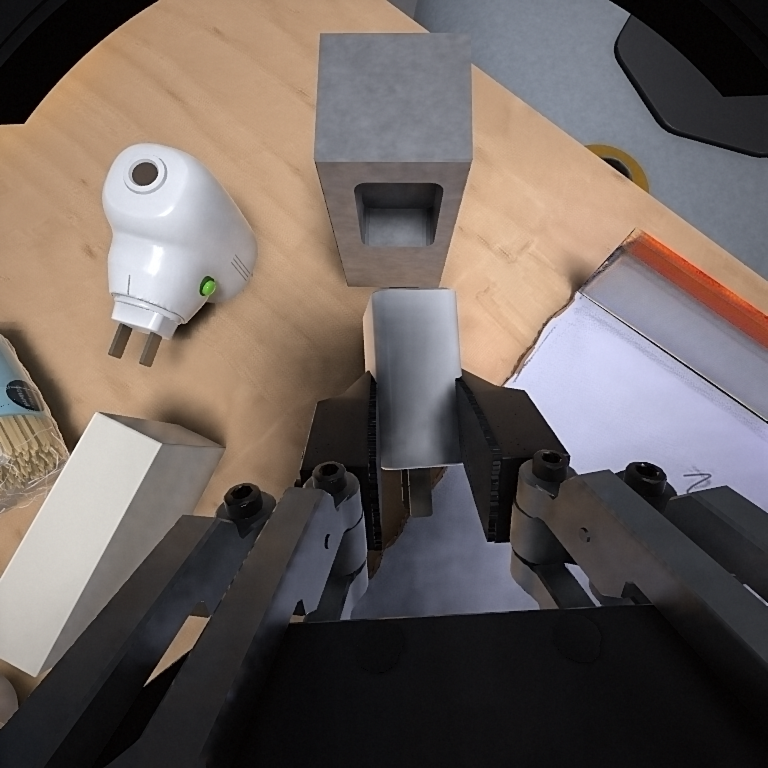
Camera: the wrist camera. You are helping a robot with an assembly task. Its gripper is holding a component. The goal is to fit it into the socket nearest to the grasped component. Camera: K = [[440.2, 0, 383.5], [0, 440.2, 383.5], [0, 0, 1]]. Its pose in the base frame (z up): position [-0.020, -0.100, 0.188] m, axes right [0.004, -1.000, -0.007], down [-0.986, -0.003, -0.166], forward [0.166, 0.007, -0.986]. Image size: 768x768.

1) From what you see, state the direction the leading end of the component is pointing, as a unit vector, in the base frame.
[0.99, 0.06, 0.09]
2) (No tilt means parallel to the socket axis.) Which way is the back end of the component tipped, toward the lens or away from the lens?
Away from the lens
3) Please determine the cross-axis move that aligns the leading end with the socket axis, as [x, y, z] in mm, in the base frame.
[0.0, 2.3, -2.4]
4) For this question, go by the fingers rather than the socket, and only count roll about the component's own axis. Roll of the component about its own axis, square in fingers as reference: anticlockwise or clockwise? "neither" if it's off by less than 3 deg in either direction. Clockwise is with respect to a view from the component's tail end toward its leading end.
clockwise
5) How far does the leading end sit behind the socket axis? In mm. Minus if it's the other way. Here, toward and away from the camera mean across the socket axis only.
-2.3
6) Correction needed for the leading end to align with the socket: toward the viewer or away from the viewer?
away
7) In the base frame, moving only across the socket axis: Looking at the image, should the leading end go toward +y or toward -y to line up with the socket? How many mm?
+y, 2.3 mm
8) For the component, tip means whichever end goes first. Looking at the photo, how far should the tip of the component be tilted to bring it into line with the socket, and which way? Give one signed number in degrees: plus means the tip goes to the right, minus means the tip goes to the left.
4°
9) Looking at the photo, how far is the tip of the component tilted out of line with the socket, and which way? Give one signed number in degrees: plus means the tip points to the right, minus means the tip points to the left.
-4°
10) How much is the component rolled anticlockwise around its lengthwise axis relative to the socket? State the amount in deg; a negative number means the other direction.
-8
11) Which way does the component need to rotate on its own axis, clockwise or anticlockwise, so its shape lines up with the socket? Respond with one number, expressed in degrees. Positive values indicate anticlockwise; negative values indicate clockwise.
+8
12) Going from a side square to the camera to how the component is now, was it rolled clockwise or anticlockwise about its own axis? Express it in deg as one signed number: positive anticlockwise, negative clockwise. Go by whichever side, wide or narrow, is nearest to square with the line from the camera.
-11
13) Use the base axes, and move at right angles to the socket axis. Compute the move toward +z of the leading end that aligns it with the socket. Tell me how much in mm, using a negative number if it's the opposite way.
-2.4
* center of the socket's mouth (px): (398, 218)
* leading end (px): (404, 303)
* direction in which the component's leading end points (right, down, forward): [-0.06, -1.00, 0.08]
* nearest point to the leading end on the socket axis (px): (396, 306)
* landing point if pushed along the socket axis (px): (405, 214)
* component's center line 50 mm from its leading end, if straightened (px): (402, 472)
